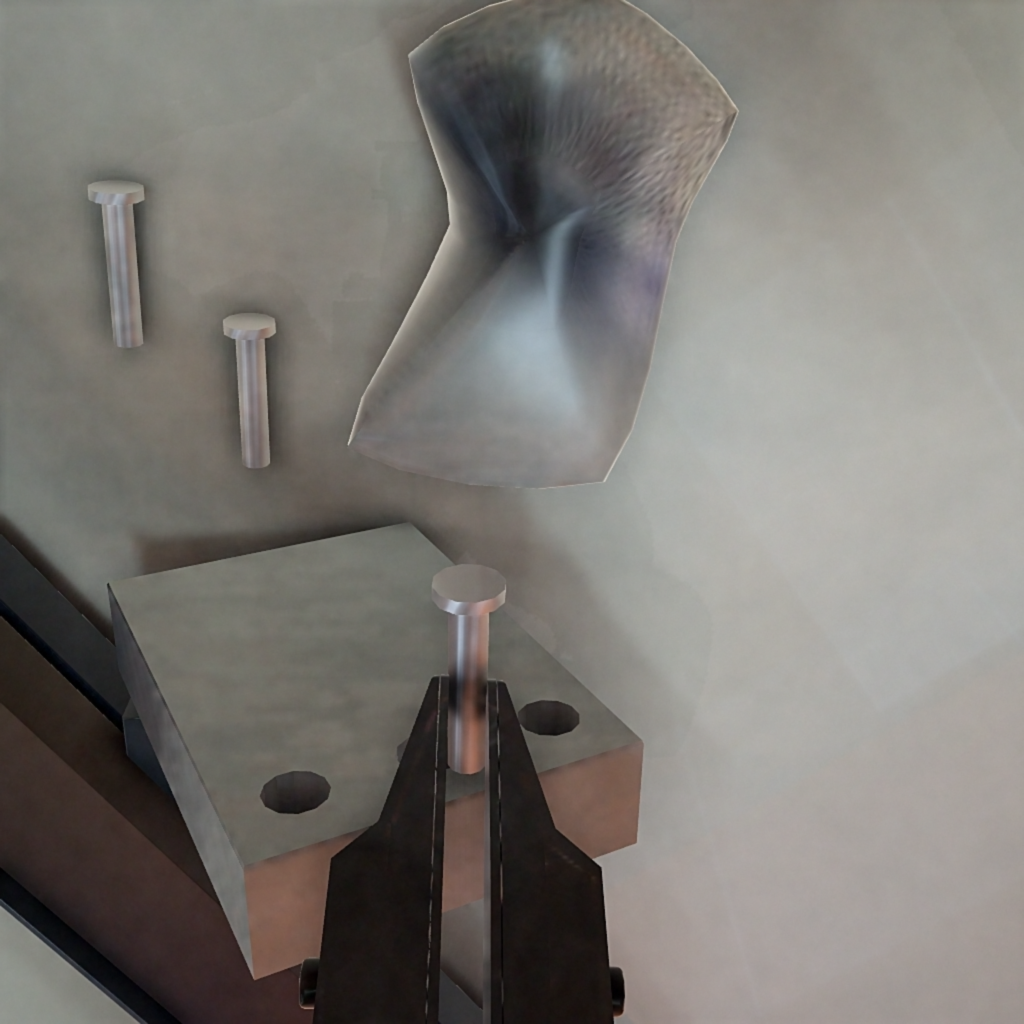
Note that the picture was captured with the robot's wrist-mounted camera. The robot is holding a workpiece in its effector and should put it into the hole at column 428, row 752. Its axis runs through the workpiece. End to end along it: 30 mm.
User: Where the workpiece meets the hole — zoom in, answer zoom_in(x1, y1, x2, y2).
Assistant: zoom_in(330, 520, 690, 880)
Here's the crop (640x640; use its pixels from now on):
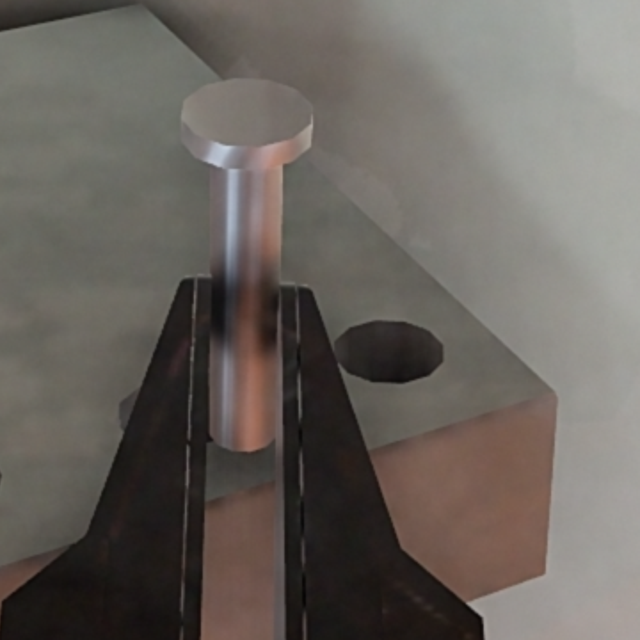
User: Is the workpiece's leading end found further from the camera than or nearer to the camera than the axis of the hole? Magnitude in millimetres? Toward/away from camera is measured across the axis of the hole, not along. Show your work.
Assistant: Leading end at [243, 429], hole at [175, 414]
Gap along the axis ≈ 2.4 mm
Pushed straight in, it lands at [243, 454]
Its miss has a component of 41.7 px nearer to the camera
Scale that way ≈ 7.3 px/mm
Offset = 41.7 / 7.3 = 5.7 mm
Final answer: nearer, 5.7 mm
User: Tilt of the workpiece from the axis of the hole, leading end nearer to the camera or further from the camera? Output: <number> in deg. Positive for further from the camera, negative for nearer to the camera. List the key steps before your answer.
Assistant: If it were straight, the workpiece would be seen about 54° from end-on
It's seen about 50° from end-on
Its back end leans 54 - 50 = 4° nearer to the camera, so its leading end points further from the camera
Final answer: +4
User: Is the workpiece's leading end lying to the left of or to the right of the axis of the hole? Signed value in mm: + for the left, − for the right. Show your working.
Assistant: Leading end at [243, 429], hole at [175, 414]
Gap along the axis ≈ 2.4 mm
Pushed straight in, it lands at [243, 454]
Its miss has a component of 68.0 px to the right
Scale that way ≈ 12.15 px/mm
Offset = 68.0 / 12.15 = 5.6 mm
Final answer: -5.6
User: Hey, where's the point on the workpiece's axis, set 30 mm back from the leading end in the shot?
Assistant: [247, 111]
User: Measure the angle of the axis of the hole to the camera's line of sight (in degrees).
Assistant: 54 degrees
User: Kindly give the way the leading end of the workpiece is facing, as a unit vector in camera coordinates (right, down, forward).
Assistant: [-0.03, 0.88, 0.47]
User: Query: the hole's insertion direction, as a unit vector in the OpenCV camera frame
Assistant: [-0.01, 0.91, 0.41]
